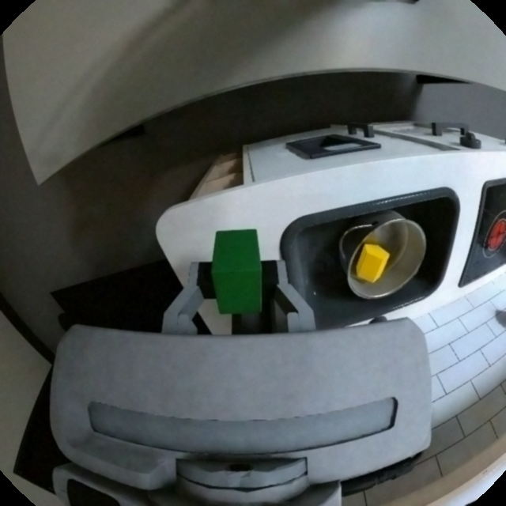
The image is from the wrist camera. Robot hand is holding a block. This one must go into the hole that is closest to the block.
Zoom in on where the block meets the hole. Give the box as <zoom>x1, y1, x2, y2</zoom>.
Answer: <zoom>170, 190, 320, 340</zoom>
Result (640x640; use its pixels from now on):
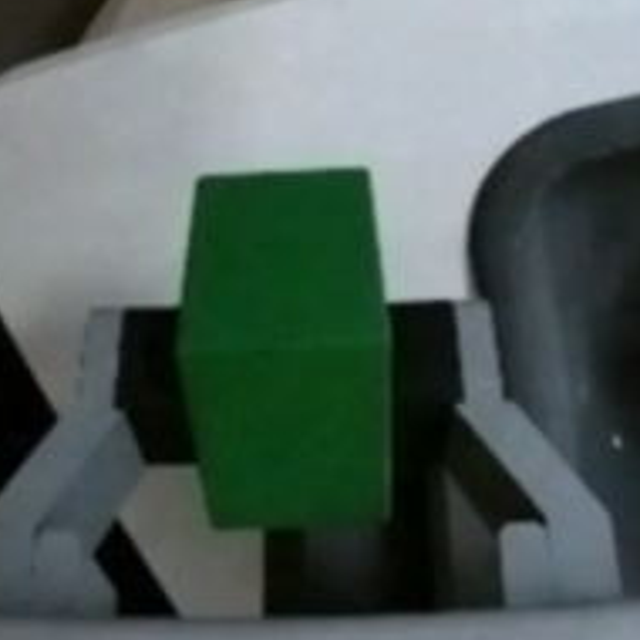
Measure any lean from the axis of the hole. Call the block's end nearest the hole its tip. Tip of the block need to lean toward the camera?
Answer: No
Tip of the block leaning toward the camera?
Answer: Yes
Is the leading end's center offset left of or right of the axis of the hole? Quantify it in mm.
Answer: Left, 15.8 mm
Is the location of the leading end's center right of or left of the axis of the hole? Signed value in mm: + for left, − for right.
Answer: 15.8
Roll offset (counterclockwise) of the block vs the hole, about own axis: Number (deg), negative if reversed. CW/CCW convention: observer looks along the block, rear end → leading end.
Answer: 1.2
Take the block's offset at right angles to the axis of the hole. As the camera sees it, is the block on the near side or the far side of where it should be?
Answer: the near side
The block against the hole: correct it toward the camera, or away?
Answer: away
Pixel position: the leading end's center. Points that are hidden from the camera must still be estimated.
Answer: [298, 433]
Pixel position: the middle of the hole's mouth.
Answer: [377, 519]
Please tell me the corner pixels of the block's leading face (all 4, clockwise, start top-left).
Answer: [221, 354], [372, 346], [390, 525], [210, 533]
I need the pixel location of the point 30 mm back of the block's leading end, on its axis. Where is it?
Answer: [285, 286]
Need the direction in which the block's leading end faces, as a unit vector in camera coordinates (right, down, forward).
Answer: [0.02, 0.78, 0.63]
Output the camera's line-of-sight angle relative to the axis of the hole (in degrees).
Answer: 23.8°
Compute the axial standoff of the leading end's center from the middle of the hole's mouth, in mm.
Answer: 38.2 mm
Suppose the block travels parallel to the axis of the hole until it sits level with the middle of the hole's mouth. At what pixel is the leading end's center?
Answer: [293, 526]
